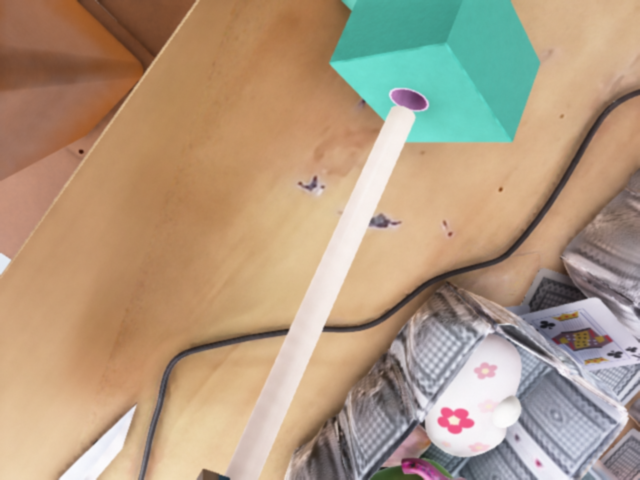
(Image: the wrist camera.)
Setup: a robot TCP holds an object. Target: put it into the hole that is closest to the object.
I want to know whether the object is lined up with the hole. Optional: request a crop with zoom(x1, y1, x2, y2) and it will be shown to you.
zoom(330, 60, 480, 210)
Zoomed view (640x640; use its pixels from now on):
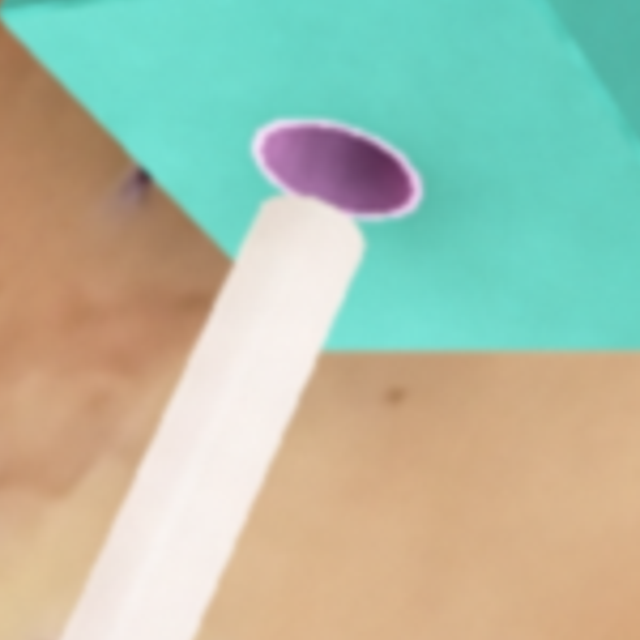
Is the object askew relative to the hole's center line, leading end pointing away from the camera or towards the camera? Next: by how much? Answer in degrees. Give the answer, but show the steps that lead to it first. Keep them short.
Leading end at (311, 230)
30 mm back along its center line: (199, 496)
If it were straight, that would be at (198, 509)
The difference has a component of 11.4 px towards the camera
At about 3.58 px/mm, that's 11.4 / 3.58 = 3.2 mm
Its tail end leans asin(3.2 / 30) = 6° that way, so its leading end points away from the camera
So: Away, 6°
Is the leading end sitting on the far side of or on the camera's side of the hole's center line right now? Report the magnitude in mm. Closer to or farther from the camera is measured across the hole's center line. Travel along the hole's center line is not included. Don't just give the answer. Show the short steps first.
Leading end at (311, 230), hole at (336, 170)
Gap along the axis ≈ 6.9 mm
Pushed straight in, it lands at (336, 167)
Its miss has a component of 3.0 px towards the camera
Scale that way ≈ 5.29 px/mm
Offset = 3.0 / 5.29 = 0.6 mm
So: Camera's side, 0.6 mm
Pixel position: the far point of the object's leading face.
(299, 259)
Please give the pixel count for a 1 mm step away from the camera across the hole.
5.3
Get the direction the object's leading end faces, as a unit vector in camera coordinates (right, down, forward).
[0.39, -0.88, 0.27]
